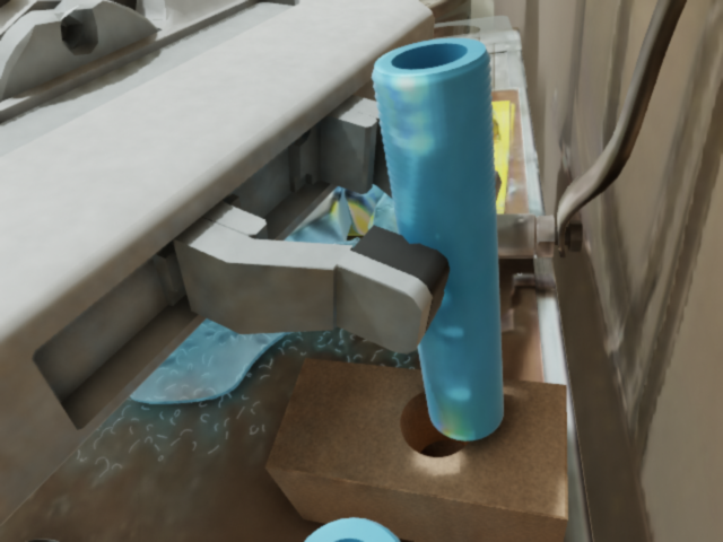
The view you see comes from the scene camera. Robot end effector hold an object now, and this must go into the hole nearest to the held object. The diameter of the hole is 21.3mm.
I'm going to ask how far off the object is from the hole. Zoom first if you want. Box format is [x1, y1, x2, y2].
[320, 182, 680, 542]
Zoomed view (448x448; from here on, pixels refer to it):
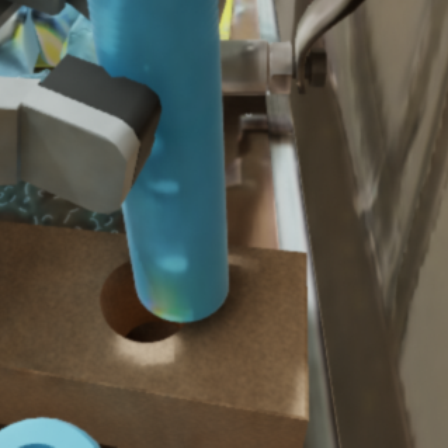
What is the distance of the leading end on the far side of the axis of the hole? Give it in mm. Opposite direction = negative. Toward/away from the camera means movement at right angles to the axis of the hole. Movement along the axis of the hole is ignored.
1
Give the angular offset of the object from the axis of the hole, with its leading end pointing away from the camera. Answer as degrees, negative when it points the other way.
-8
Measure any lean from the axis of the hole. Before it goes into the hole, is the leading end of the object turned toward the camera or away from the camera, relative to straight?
toward
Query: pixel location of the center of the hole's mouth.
(145, 298)
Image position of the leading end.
(181, 284)
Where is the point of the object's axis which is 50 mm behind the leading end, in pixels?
(163, 112)
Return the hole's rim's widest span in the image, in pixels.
93 px
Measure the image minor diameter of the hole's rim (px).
84 px
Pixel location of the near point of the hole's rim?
(151, 342)
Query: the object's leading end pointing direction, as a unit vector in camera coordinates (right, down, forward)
[0.18, 0.78, 0.60]
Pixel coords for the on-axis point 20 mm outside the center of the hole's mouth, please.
(137, 252)
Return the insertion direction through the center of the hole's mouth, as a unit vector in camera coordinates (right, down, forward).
[0.19, 0.69, 0.70]
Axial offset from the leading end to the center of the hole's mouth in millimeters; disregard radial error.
4 mm
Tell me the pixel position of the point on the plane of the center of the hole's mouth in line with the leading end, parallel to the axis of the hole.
(182, 292)
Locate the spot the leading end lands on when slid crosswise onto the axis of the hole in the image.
(144, 290)
